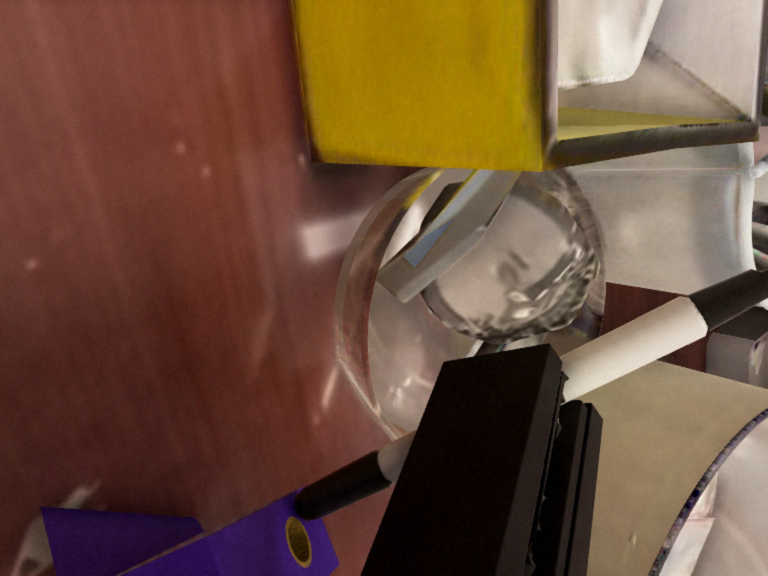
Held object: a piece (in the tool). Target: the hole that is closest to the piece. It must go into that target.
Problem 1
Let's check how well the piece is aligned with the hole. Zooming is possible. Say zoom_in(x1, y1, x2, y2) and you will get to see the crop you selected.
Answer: zoom_in(240, 376, 440, 576)
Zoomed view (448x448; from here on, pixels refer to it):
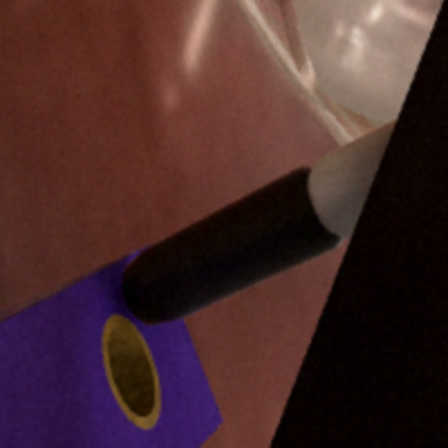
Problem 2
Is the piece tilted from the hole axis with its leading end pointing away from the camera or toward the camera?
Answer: Away
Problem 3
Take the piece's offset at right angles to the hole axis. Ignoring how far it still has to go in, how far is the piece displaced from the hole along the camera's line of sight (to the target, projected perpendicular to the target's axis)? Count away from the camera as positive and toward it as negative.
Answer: +4.6 mm
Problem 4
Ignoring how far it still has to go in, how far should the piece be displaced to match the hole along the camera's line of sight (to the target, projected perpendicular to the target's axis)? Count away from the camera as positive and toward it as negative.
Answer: -4.6 mm
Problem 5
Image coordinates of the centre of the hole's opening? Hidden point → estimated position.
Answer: [132, 370]
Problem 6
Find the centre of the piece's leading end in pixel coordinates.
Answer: [137, 296]
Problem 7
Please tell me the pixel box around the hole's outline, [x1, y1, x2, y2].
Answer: [108, 325, 155, 417]
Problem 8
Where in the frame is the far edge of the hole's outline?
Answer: [149, 362]
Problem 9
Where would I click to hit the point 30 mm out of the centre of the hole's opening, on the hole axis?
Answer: [361, 269]
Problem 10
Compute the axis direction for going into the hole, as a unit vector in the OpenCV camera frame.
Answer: [-0.88, 0.44, 0.15]
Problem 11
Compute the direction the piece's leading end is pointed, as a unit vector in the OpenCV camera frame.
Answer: [-0.82, 0.49, 0.30]
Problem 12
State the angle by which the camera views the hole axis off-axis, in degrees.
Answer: 65°
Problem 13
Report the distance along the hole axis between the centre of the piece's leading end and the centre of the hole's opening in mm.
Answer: 1.6 mm
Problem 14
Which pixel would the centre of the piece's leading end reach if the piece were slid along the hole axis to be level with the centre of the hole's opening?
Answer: [125, 301]
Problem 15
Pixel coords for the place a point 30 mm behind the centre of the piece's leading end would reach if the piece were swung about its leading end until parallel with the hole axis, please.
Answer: [357, 196]
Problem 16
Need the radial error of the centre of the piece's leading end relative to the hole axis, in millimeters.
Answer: 8.8 mm
